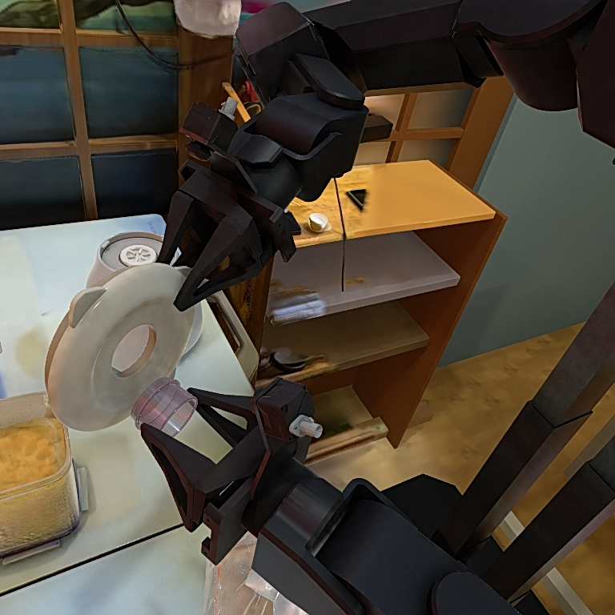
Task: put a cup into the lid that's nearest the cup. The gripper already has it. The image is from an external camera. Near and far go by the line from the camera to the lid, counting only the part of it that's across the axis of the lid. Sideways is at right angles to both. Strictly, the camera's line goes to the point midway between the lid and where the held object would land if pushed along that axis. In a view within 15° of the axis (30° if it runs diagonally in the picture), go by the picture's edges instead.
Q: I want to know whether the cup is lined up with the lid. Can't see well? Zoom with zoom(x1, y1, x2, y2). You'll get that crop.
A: zoom(0, 260, 280, 540)
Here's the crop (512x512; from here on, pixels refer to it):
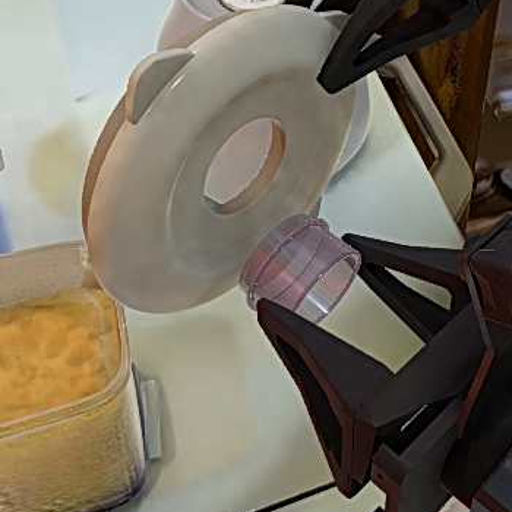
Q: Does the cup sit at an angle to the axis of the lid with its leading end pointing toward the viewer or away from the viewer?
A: toward
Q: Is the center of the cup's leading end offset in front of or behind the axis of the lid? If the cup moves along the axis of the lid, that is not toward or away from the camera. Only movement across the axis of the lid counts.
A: behind
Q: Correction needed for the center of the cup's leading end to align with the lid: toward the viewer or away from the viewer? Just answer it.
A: toward
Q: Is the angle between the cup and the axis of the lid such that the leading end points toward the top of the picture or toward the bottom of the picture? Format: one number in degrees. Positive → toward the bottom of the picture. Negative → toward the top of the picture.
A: -5.7
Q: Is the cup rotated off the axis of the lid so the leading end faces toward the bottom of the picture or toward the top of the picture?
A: up
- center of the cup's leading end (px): (274, 252)
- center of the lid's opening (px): (257, 173)
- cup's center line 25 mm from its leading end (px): (318, 288)
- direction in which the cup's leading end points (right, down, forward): [-0.80, -0.55, 0.24]
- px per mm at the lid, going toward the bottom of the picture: 2.5
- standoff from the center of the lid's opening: 13.1 mm
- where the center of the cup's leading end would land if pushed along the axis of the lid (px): (252, 238)
